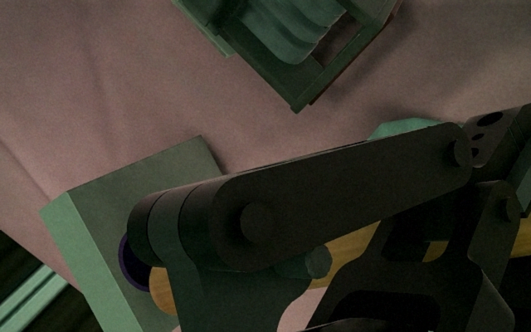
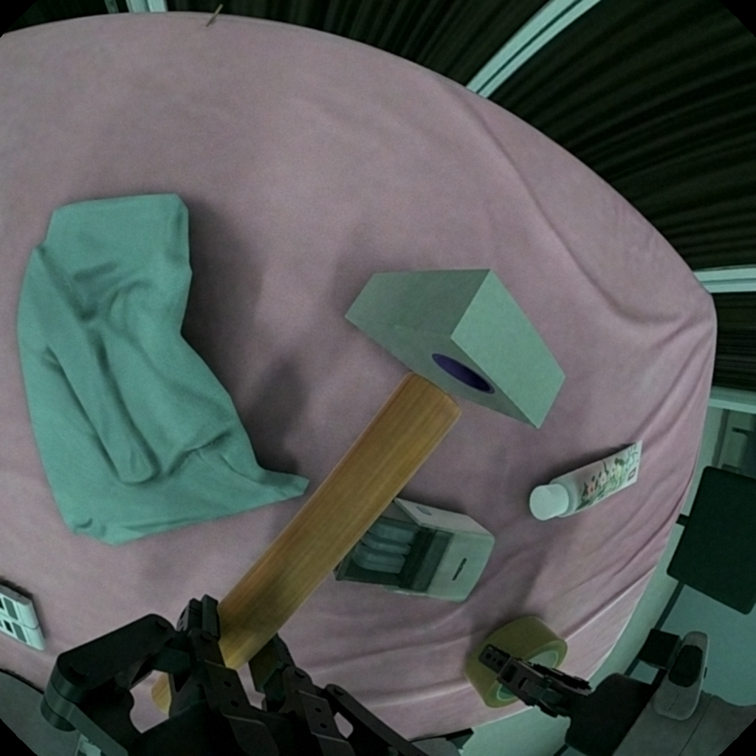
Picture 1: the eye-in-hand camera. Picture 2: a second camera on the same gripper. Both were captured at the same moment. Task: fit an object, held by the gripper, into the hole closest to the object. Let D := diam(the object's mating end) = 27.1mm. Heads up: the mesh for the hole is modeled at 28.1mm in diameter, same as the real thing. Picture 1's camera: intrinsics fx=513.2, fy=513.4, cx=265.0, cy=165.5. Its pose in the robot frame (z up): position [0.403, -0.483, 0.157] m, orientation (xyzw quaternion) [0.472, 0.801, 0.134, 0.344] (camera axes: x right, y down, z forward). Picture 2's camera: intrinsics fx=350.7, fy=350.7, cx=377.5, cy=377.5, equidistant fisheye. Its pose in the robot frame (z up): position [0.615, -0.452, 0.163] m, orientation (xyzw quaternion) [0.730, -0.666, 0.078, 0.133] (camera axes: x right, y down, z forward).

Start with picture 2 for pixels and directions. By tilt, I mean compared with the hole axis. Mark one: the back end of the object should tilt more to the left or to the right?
right
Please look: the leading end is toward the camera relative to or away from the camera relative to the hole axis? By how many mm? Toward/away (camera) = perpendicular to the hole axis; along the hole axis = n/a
14.2 mm toward
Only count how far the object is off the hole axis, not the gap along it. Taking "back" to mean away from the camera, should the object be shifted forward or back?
back
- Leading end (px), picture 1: (172, 284)
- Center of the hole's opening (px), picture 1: (150, 257)
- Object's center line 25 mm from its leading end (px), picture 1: (211, 274)
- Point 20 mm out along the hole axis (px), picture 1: (174, 246)
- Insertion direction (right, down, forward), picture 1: [-0.68, 0.34, 0.65]
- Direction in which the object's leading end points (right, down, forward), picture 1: [-0.75, 0.29, 0.60]
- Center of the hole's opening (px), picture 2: (462, 374)
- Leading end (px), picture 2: (436, 391)
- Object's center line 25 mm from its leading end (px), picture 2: (397, 441)
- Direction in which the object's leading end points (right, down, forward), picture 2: [0.62, -0.78, 0.07]
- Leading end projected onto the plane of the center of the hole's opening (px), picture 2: (455, 360)
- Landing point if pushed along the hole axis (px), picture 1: (154, 290)
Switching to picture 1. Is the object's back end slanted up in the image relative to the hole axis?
No
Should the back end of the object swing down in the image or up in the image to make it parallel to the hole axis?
Up
